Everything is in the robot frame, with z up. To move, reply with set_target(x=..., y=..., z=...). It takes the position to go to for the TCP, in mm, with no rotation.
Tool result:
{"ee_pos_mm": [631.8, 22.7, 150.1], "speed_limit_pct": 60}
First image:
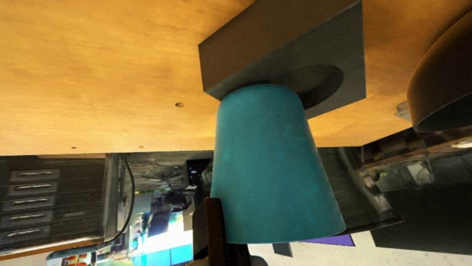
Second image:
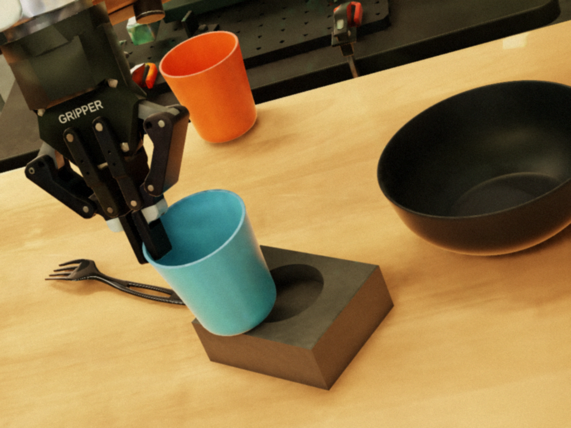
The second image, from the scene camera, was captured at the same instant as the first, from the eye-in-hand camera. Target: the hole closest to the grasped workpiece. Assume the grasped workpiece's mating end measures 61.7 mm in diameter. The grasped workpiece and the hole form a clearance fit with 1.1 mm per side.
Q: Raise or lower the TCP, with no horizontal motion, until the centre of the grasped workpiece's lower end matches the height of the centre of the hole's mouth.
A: set_target(x=631.8, y=22.7, z=147.3)
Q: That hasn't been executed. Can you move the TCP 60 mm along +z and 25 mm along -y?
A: set_target(x=631.8, y=-2.3, z=210.1)
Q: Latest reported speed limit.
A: 60%
